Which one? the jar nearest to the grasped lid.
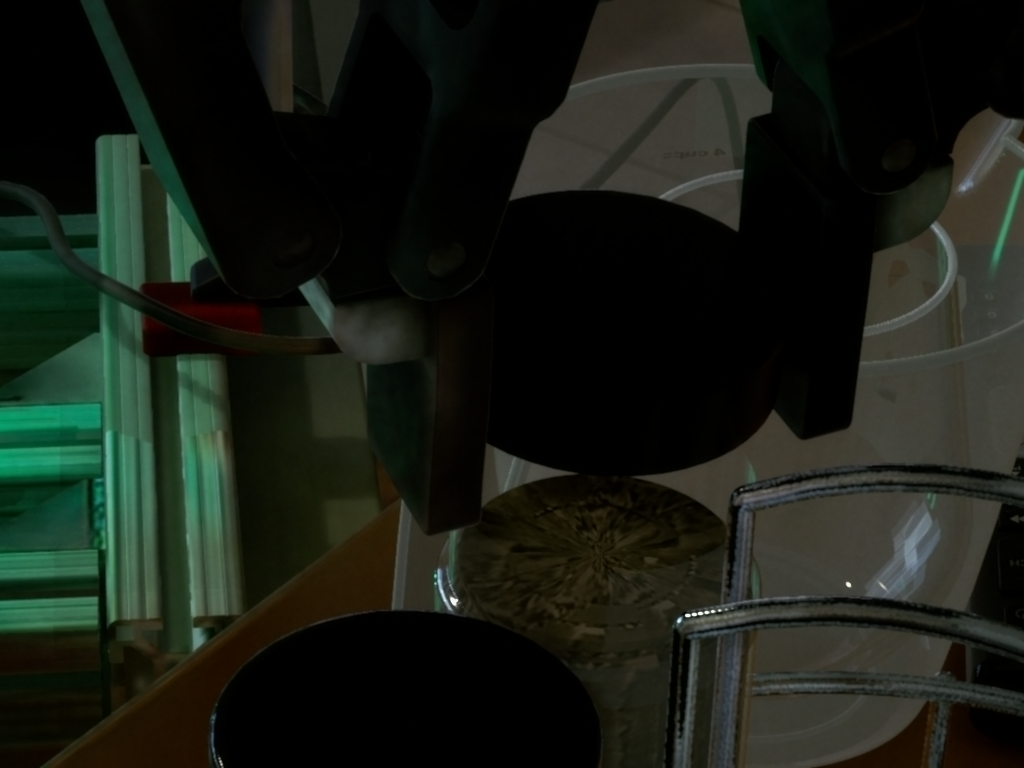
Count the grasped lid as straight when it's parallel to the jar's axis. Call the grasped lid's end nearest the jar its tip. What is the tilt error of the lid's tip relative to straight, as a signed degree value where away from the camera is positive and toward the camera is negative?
+3°
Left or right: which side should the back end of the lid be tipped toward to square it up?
Left
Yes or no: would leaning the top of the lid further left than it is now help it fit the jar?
yes
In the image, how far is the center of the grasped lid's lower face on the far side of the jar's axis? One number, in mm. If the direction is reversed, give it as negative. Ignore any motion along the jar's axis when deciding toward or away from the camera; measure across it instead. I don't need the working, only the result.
1.6
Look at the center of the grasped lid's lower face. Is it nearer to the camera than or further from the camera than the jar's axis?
Further
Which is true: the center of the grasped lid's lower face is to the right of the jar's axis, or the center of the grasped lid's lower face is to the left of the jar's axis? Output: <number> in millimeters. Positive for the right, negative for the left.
-1.3
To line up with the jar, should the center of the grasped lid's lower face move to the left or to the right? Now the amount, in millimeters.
Right, 1.3 mm
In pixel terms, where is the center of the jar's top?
(599, 554)
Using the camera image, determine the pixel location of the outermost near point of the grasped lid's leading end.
(593, 477)
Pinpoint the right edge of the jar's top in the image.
(742, 563)
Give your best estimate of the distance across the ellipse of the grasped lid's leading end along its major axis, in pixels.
358 px
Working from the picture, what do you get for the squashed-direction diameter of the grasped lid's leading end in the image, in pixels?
211 px
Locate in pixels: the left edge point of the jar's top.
(457, 546)
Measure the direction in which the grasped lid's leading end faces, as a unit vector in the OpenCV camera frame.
[-0.08, 0.80, 0.60]
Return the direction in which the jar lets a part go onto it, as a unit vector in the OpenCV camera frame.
[-0.03, 0.83, 0.55]
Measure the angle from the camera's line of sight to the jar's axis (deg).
54°
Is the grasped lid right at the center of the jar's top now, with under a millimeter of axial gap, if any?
No
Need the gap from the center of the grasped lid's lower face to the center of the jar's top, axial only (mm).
28.2 mm
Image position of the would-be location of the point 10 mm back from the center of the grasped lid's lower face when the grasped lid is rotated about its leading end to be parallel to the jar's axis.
(603, 298)
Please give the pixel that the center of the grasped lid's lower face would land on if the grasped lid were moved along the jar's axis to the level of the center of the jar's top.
(590, 546)
